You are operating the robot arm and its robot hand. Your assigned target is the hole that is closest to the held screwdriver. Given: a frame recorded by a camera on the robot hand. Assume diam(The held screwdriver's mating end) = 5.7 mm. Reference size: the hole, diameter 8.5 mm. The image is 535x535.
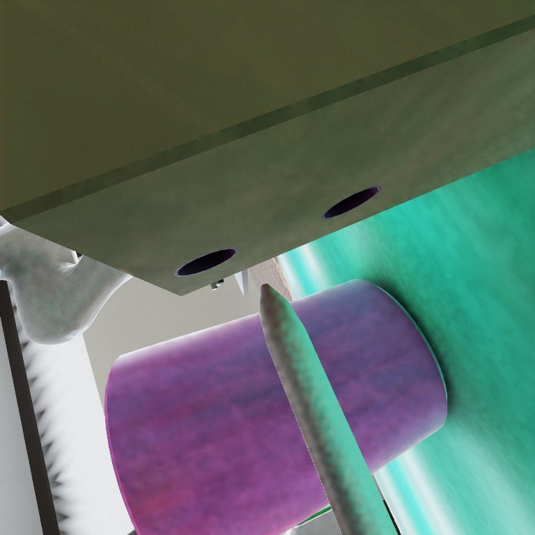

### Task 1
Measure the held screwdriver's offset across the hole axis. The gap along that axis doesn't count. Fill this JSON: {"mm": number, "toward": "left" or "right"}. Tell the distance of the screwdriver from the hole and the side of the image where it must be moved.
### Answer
{"mm": 6.2, "toward": "left"}
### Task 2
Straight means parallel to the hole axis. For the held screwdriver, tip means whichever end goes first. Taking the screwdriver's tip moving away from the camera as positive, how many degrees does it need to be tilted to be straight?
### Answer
-12.9°
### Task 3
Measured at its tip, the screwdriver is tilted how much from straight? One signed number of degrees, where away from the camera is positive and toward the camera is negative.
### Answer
+12.9°
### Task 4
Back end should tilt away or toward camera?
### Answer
away
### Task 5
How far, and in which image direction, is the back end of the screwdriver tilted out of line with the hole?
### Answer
1.6° to the left
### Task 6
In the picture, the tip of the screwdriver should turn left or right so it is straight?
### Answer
left
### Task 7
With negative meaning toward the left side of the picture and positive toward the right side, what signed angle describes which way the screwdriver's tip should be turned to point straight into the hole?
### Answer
-1.6°
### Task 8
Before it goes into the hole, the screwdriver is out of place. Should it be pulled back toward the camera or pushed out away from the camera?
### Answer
Pulled back
